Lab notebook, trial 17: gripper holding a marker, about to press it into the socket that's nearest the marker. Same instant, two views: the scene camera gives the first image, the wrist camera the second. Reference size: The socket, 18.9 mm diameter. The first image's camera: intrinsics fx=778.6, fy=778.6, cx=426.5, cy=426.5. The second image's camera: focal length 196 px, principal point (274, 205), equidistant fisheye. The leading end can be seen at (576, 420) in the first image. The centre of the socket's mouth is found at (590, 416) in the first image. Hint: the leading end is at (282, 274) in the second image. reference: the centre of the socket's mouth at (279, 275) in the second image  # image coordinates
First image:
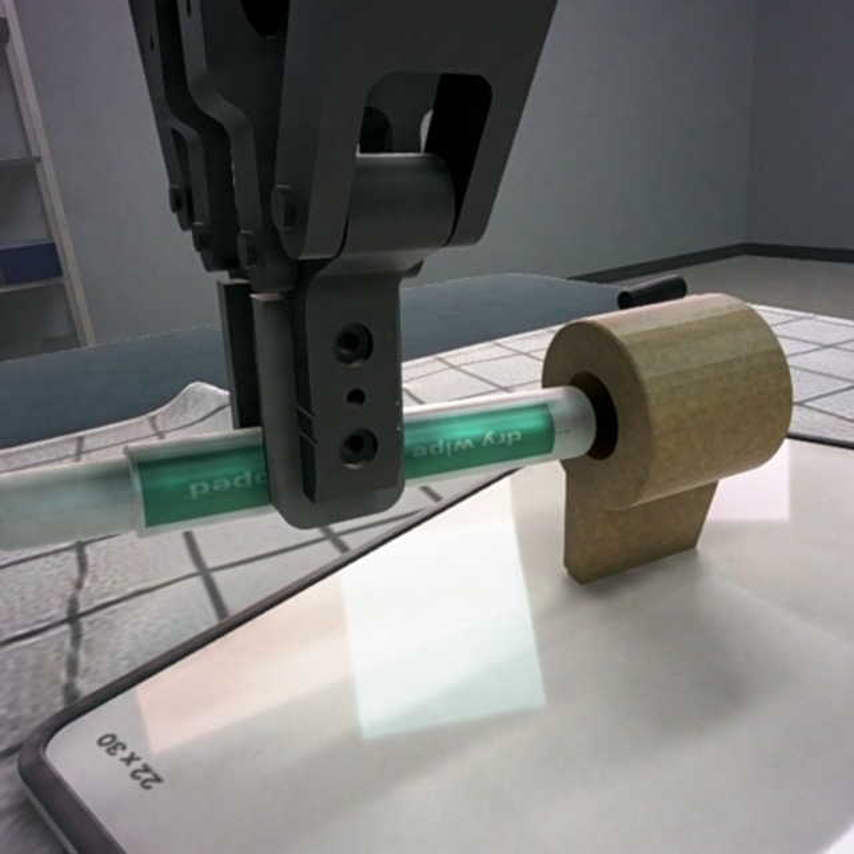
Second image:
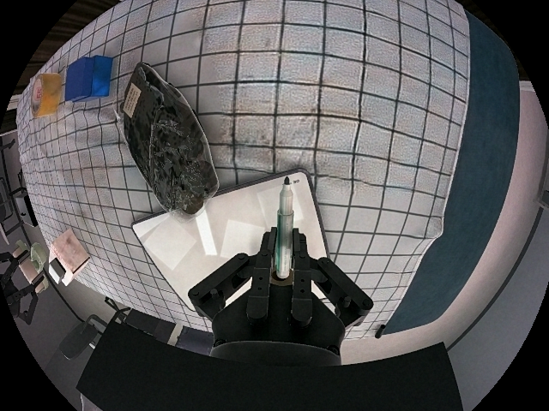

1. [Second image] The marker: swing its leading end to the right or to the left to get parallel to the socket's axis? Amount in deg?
Left, 4°
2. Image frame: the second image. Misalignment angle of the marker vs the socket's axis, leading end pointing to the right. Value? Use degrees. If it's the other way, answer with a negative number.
4
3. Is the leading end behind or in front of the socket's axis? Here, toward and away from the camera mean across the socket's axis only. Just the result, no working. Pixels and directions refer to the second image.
Behind
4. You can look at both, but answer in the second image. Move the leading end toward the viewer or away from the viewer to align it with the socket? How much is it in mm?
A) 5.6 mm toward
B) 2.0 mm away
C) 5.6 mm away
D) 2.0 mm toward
D
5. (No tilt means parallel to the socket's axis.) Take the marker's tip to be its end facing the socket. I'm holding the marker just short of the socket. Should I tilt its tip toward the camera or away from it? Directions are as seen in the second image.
Toward the camera.
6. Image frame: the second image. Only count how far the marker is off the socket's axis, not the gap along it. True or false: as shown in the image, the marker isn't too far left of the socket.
True
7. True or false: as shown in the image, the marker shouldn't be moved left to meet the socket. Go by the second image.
False
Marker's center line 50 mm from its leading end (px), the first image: (356, 456)
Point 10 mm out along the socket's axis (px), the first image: (549, 426)
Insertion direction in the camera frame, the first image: [0.92, -0.21, 0.34]
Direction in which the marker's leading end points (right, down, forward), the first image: [0.89, -0.13, 0.44]
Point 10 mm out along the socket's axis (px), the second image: (280, 269)
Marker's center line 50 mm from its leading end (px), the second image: (284, 243)
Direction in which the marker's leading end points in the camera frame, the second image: [0.00, 0.86, 0.51]
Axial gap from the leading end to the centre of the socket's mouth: 1.2 mm
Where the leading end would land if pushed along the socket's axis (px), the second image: (282, 274)
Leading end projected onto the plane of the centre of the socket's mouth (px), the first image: (580, 419)
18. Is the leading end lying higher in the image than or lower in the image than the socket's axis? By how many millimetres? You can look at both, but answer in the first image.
Lower, 0.2 mm
